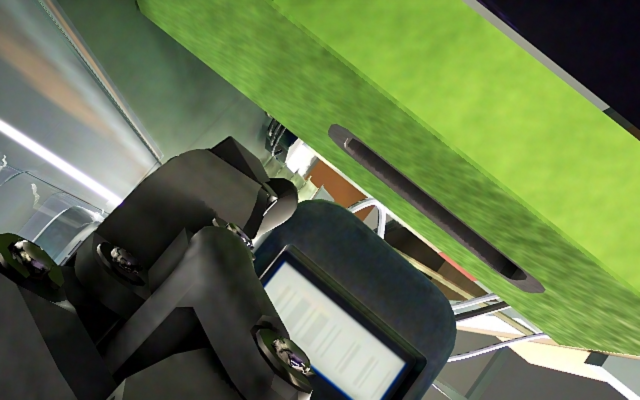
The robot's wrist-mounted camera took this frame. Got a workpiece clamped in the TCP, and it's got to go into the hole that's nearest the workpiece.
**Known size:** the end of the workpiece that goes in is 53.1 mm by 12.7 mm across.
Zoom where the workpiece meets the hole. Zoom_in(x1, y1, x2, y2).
zoom_in(270, 40, 630, 400)
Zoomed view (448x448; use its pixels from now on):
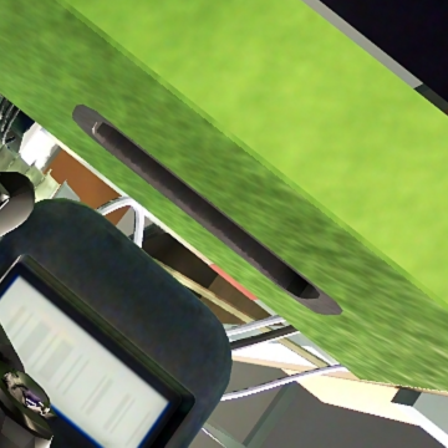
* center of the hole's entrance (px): (203, 212)
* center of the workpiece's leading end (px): (150, 260)
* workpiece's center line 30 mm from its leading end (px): (57, 384)
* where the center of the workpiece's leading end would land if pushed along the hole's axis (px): (194, 203)

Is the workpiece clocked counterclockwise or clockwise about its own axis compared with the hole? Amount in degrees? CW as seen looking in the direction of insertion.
clockwise, 8 degrees

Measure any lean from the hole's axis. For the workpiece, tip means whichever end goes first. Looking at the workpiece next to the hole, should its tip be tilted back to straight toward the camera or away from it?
Its tip should be tilted back toward the camera.

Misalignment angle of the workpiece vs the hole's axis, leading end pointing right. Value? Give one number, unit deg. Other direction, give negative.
0

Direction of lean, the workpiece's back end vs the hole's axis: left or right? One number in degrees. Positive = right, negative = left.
0

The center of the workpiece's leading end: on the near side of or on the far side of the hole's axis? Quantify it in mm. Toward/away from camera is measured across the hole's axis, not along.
near side, 1.8 mm

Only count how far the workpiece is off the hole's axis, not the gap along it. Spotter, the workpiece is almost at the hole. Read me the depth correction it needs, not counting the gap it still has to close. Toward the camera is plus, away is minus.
-1.8 mm
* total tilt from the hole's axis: 5 degrees
